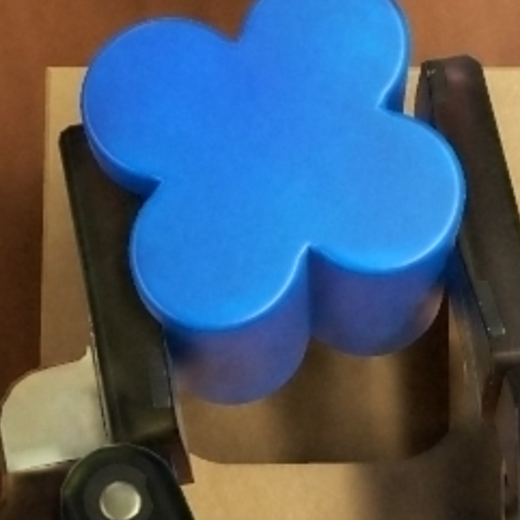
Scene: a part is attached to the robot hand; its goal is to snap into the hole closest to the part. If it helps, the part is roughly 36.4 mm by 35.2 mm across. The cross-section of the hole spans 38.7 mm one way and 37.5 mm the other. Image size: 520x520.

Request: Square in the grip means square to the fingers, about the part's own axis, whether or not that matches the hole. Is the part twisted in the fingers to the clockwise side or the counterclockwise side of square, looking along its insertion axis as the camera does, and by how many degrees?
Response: the counterclockwise side, 8.5 degrees
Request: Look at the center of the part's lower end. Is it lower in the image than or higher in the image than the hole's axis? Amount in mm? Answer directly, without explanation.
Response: higher, 7.6 mm
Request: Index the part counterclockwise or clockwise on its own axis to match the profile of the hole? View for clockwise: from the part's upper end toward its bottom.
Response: clockwise
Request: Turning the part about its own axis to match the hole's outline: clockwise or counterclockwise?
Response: clockwise
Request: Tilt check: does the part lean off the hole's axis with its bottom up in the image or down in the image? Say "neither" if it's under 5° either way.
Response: neither
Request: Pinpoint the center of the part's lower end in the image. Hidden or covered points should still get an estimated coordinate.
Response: (279, 246)
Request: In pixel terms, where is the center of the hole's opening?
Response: (309, 314)
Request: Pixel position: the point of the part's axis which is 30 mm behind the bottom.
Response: (274, 172)
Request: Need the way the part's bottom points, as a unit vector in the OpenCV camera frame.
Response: [-0.05, 0.24, 0.97]
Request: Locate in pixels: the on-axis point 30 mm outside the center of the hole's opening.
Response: (311, 255)
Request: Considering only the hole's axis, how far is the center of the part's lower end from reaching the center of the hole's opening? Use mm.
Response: Unclear from nearly end-on: roughly 0 to 25 mm. A side view would settle it.
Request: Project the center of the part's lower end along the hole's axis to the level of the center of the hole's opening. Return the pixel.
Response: (279, 255)
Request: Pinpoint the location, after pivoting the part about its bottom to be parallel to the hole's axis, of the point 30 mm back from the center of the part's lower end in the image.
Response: (276, 178)
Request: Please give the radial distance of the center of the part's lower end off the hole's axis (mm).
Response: 8.6 mm
